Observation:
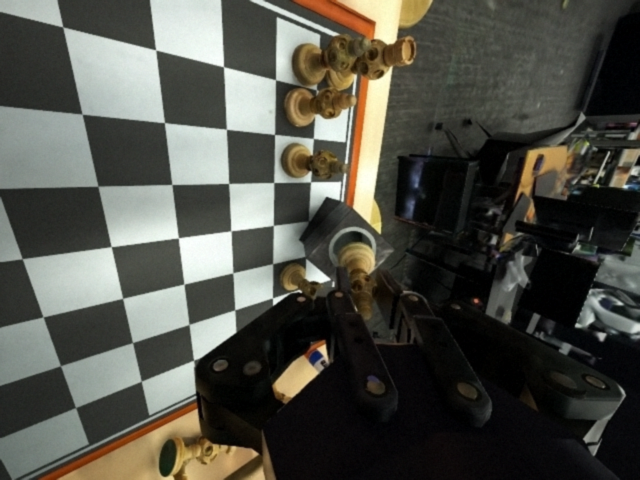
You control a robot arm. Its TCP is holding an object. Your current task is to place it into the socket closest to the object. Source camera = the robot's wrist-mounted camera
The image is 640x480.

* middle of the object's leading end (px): [355, 257]
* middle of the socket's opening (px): [352, 250]
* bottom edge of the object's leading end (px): [354, 272]
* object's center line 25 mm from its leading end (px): [359, 273]
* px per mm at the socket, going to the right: 1.2
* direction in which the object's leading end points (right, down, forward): [0.04, -0.41, 0.91]
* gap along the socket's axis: 6.2 mm
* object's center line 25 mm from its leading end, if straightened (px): [364, 268]
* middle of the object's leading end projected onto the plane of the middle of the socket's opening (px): [354, 255]
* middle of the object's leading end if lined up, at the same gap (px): [354, 252]

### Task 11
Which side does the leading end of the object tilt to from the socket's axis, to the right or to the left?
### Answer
right

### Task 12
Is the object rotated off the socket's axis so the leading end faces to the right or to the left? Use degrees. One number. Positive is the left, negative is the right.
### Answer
-8

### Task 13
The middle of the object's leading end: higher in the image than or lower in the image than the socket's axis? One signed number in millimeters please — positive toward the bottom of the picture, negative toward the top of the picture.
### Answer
4.1

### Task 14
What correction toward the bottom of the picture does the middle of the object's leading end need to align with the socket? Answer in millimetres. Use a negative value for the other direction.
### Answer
-4.1

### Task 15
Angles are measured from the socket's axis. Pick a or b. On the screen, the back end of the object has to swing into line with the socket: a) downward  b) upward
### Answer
b

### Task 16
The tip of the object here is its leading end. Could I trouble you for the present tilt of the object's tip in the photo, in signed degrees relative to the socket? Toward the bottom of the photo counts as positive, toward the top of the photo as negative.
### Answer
-9°
